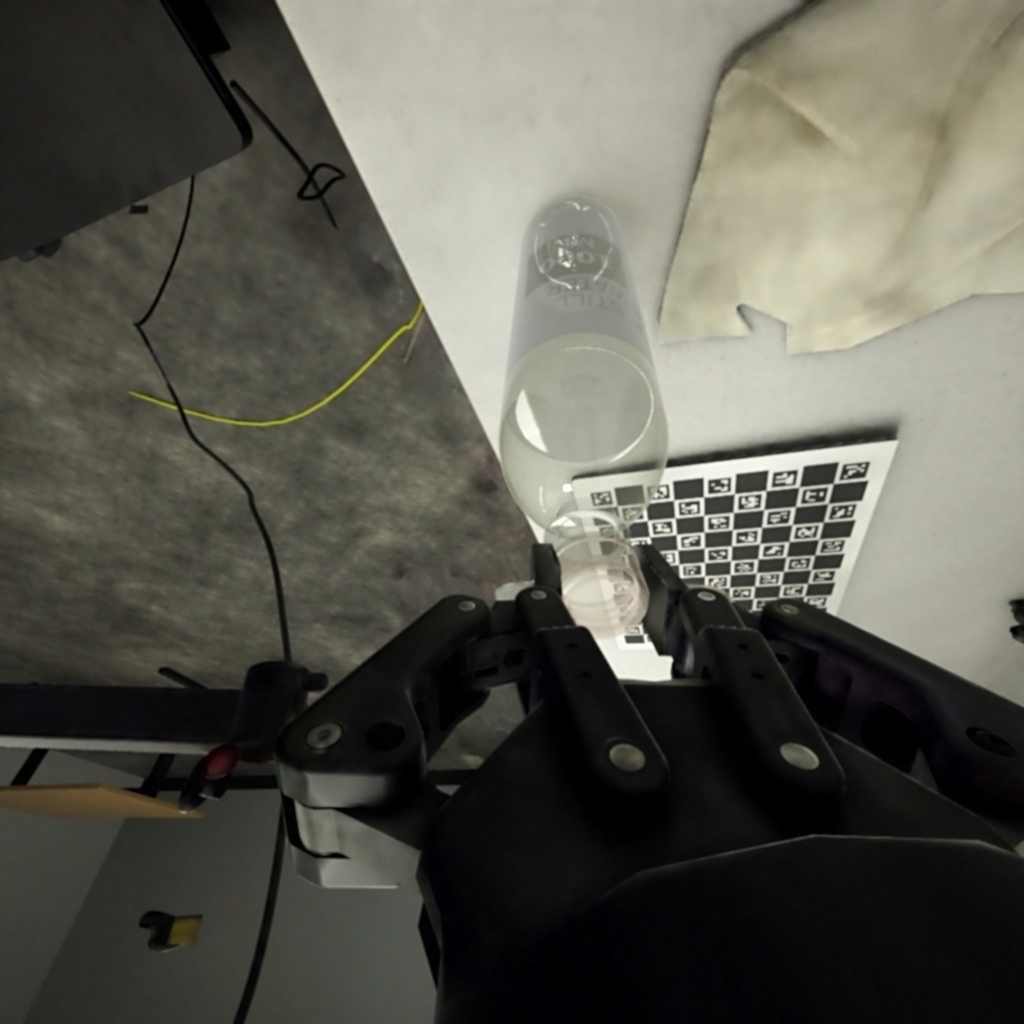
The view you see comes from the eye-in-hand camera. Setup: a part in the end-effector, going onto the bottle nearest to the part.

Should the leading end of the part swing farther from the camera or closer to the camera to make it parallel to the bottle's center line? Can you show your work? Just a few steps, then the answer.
Leading end at (592, 568)
10 mm back along its center line: (596, 587)
If it were straight, that would be at (593, 593)
The difference has a component of 4.6 px closer to the camera
At about 1.66 px/mm, that's 4.6 / 1.66 = 2.8 mm
Its back end leans asin(2.8 / 10) = 16° that way, so its leading end points farther from the camera
Final answer: Closer
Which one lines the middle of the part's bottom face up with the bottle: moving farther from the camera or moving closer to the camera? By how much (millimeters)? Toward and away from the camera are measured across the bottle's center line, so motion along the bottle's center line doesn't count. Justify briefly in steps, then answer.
Leading end at (592, 568), bottle at (586, 544)
Gap along the axis ≈ 11.1 mm
Pushed straight on, it lands at (590, 543)
Its miss has a component of 1.1 px closer to the camera
Scale that way ≈ 1.72 px/mm
Offset = 1.1 / 1.72 = 0.6 mm
Final answer: Farther, 0.6 mm
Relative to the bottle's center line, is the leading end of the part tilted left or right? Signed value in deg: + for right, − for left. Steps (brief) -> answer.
Leading end at (592, 568)
10 mm back along its center line: (596, 587)
If it were straight, that would be at (593, 593)
The difference has a component of 3.3 px right
At about 3.09 px/mm, that's 3.3 / 3.09 = 1.1 mm
Its back end leans asin(1.1 / 10) = 6° that way, so its leading end points left
Final answer: -6
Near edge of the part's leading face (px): (589, 531)
